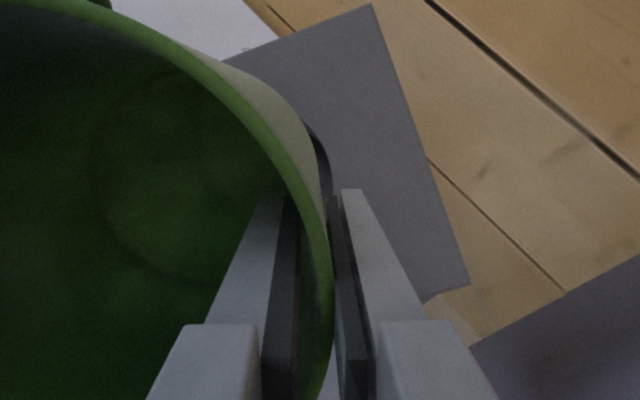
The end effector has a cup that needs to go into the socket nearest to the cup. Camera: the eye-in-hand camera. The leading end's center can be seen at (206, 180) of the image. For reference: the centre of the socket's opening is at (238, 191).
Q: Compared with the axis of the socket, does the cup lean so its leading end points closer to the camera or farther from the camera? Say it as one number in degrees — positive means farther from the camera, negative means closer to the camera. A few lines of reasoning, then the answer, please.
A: Leading end at (206, 180)
50 mm back along its center line: (150, 223)
If it were straight, that would be at (104, 142)
The difference has a component of 60.9 px closer to the camera
At about 3.99 px/mm, that's 60.9 / 3.99 = 15.3 mm
Its rear end leans asin(15.3 / 50) = 18° that way, so its leading end points farther from the camera
Answer: +18

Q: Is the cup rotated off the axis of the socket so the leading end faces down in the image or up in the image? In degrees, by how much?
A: 15° up
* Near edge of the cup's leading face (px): (313, 211)
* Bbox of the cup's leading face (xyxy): [91, 62, 318, 284]
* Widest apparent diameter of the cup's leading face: 231 px
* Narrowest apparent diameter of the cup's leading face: 216 px
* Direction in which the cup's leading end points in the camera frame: [-0.02, -0.24, 0.97]
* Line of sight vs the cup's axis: 18°
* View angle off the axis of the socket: 23°
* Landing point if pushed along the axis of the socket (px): (239, 193)
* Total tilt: 24°
